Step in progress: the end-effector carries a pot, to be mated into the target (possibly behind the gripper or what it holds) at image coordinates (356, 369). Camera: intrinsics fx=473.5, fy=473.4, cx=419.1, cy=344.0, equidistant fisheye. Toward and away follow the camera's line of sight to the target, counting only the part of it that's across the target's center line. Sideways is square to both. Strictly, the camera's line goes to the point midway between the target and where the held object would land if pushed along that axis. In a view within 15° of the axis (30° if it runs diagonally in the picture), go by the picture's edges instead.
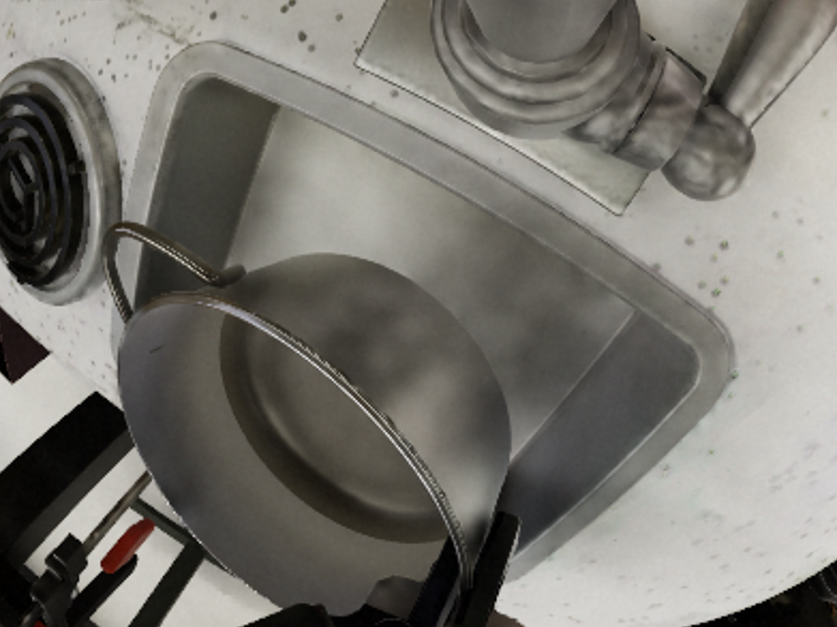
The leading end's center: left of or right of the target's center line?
Right
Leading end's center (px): [363, 400]
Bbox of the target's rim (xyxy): [126, 64, 715, 577]
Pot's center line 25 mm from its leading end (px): [325, 437]
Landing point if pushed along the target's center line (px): [374, 380]
